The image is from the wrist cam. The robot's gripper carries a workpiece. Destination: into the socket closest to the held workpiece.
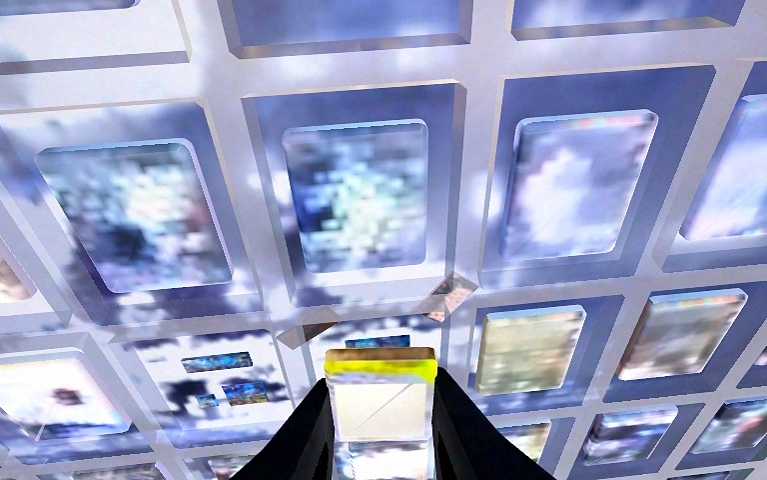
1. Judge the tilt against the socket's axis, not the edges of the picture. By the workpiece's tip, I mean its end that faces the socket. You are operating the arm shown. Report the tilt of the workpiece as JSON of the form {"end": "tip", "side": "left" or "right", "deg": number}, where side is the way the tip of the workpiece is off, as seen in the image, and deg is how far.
{"end": "tip", "side": "right", "deg": 5}

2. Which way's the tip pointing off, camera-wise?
Away from the camera.
